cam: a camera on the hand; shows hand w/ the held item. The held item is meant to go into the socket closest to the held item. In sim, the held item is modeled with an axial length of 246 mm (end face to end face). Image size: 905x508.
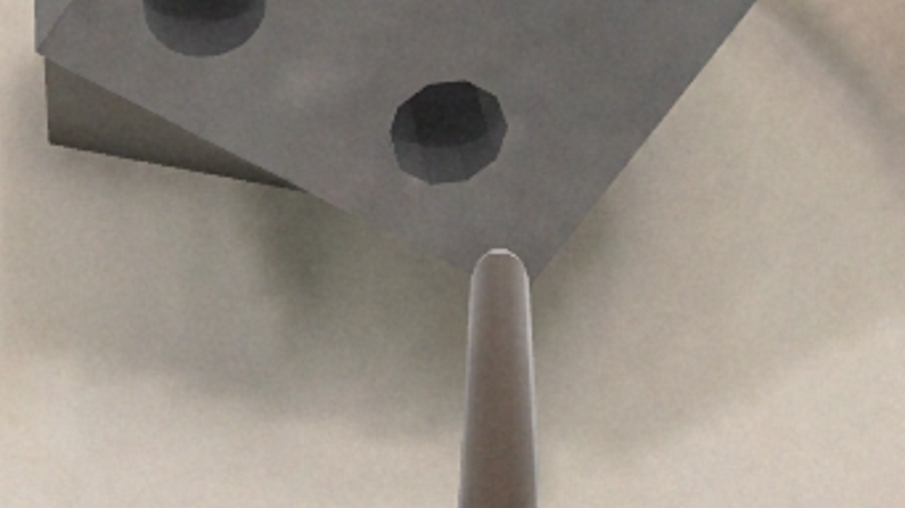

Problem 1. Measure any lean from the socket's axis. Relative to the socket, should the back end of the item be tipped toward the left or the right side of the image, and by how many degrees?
Toward the right side, 6 degrees
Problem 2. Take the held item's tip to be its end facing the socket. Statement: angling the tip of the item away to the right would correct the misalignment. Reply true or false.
false
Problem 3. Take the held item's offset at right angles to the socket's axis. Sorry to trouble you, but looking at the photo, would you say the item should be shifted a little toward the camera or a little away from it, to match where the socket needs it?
away
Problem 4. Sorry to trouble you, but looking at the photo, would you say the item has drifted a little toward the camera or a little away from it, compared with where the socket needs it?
toward
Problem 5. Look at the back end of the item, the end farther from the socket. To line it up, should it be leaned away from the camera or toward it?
Away
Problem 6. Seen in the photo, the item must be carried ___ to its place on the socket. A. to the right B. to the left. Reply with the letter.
B
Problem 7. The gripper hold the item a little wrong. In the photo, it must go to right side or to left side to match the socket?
Left side
